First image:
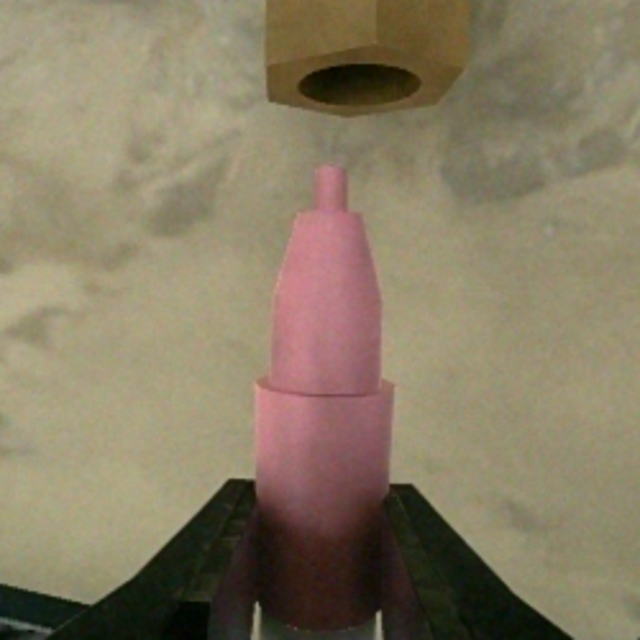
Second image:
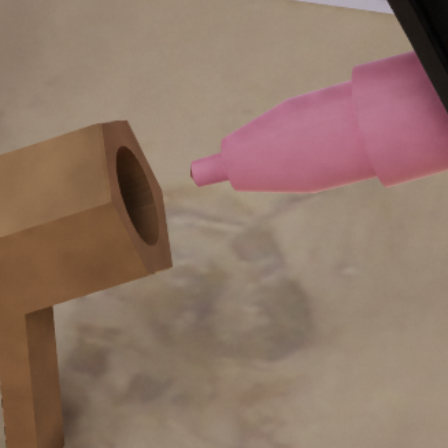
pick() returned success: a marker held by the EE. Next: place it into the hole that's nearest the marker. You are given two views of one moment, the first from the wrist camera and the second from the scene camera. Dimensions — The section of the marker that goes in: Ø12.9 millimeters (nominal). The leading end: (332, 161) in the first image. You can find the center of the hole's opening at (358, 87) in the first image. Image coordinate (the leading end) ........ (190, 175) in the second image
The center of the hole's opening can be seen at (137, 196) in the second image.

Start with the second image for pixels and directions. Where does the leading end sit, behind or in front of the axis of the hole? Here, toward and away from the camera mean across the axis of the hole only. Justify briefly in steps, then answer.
The second image: leading end at (190, 175), hole at (137, 196)
The first image: leading end at (332, 161), hole at (358, 87)
Let g be the gap along the axis, d the offset away from the second image's camera, and s the offset downward in the second image
s ≈ -0.5 mm
In the second image it looks 9.1 mm out along the axis: 0.96 g + 0.29 d = 9.1
In the first image it looks -3.4 mm across the axis (right is positive): 0.82 d - 0.58 s = -3.4
Solving: g = 10.8 mm, d = -4.5 mm
Final answer: In front
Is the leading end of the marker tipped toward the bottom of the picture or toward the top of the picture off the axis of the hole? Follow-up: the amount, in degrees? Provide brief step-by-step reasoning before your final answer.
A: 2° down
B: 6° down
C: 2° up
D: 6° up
Leading end at (190, 175)
30 mm back along its center line: (366, 128)
If it were straight, that would be at (363, 120)
The difference has a component of 8.3 px toward the bottom of the picture
At about 6.28 px/mm, that's 8.3 / 6.28 = 1.3 mm
Its rear end leans asin(1.3 / 30) = 2° that way, so its leading end points toward the top of the picture
Final answer: C
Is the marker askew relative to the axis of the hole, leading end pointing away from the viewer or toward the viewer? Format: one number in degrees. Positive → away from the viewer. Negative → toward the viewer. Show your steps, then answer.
Leading end at (190, 175)
30 mm back along its center line: (366, 128)
If it were straight, that would be at (363, 120)
The difference has a component of 0.8 px away from the viewer
At about 1.35 px/mm, that's 0.8 / 1.35 = 0.6 mm
Its rear end leans asin(0.6 / 30) = 1° that way, so its leading end points toward the viewer
Final answer: -1
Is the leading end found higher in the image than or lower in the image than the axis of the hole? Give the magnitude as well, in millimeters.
0.5 mm higher
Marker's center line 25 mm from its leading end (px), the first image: (326, 342)
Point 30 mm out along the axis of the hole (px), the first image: (352, 301)
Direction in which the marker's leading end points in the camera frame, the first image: [0.02, -0.99, -0.15]
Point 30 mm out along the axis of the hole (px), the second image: (307, 141)
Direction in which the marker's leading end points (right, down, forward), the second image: [-0.94, 0.25, 0.24]
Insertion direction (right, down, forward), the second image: [-0.92, 0.29, 0.26]
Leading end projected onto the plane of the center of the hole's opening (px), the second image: (129, 195)
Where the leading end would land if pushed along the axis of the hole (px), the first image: (333, 80)
